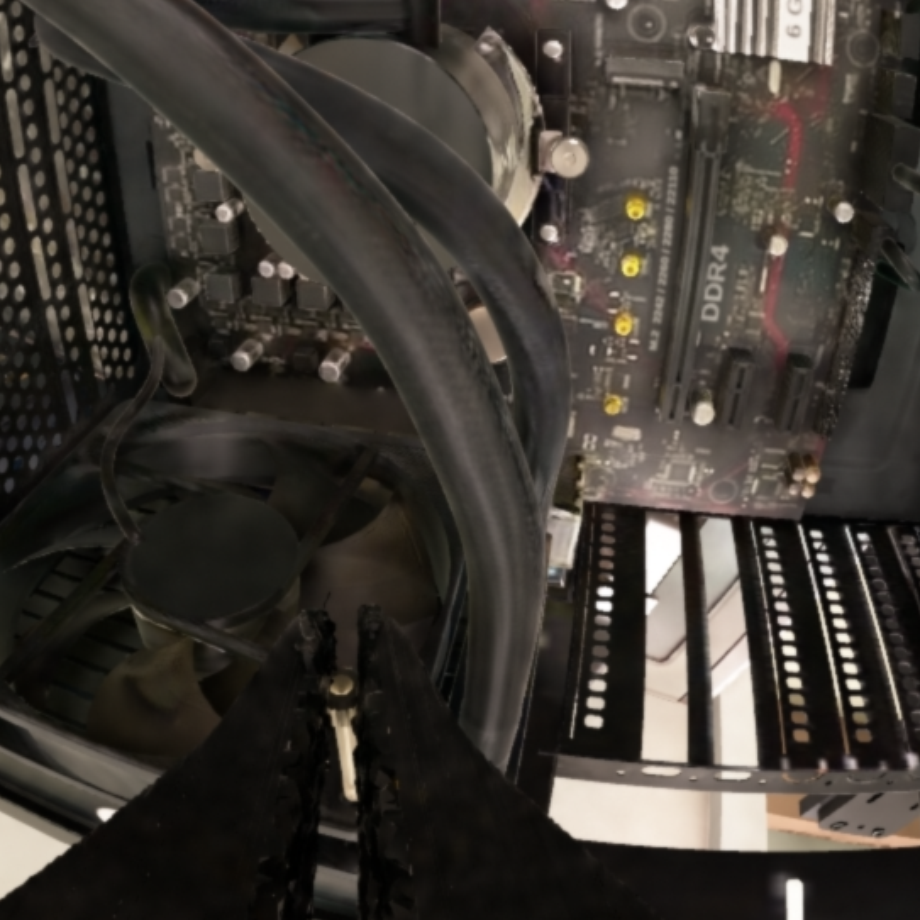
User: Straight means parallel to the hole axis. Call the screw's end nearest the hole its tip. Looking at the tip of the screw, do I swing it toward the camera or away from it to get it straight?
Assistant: Toward
